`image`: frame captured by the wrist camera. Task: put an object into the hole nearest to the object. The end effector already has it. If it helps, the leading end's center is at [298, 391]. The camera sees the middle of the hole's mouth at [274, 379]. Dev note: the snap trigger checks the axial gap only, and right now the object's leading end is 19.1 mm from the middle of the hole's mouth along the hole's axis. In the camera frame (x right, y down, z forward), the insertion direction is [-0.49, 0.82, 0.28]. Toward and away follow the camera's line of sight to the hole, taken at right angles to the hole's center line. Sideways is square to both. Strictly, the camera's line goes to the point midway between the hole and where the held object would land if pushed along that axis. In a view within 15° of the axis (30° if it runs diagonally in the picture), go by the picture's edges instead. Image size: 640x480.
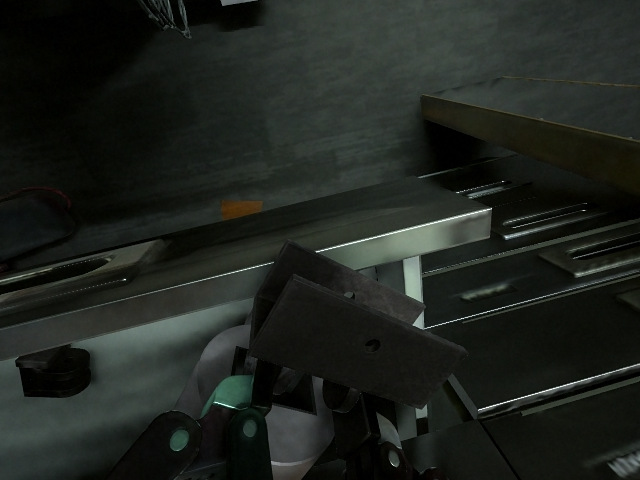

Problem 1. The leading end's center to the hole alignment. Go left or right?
Left

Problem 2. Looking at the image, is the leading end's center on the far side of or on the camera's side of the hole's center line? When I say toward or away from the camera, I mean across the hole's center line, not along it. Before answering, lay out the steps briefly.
Leading end at [298, 391], hole at [274, 379]
Gap along the axis ≈ 19.1 mm
Pushed straight in, it lands at [279, 418]
Its miss has a component of 27.7 px towards the camera
Scale that way ≈ 1.65 px/mm
Offset = 27.7 / 1.65 = 16.8 mm
So: Camera's side

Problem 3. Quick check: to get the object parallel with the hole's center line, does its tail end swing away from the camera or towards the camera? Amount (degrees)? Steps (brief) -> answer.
If it were straight, the object would be seen about 48° from end-on
It's seen about 51° from end-on
Its tail end leans 51 - 48 = 3° away from the camera, so its leading end points towards the camera
So: 3° towards
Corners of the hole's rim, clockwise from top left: [239, 348], [307, 368], [313, 412], [232, 392]
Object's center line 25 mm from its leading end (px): [327, 348]
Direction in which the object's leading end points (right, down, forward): [-0.49, 0.84, 0.22]
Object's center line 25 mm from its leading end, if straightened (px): [327, 350]
